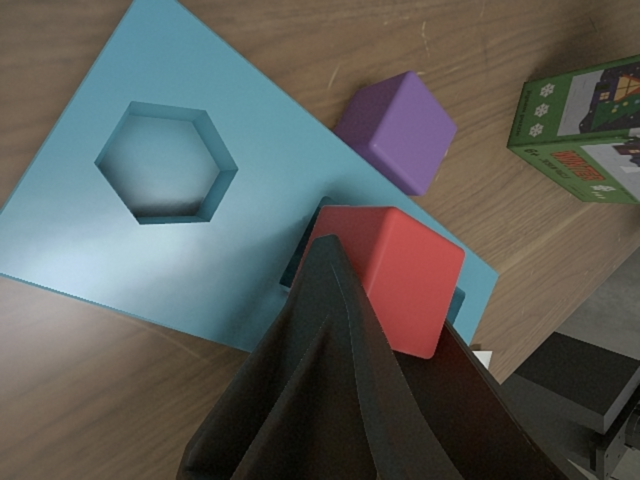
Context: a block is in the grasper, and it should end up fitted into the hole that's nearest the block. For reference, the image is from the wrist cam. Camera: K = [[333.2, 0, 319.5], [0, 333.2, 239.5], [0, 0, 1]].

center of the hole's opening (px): (337, 260)
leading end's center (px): (340, 267)
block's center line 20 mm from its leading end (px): (372, 276)
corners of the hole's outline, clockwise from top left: (324, 193), (388, 238), (349, 319), (276, 286)
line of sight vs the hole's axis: 36°
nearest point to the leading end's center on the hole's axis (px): (342, 262)
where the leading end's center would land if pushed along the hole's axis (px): (335, 265)

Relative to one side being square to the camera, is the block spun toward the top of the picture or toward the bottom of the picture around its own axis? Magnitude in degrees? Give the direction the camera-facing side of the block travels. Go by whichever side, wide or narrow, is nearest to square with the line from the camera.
6° up

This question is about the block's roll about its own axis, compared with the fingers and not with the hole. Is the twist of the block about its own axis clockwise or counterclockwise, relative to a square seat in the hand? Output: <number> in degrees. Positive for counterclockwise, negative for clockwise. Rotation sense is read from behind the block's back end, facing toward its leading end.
2

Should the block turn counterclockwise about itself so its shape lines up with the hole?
no

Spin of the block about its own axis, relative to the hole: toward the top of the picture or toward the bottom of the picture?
down

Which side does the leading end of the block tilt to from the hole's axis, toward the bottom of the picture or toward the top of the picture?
down

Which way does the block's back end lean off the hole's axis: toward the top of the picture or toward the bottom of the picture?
up
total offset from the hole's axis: 3 mm
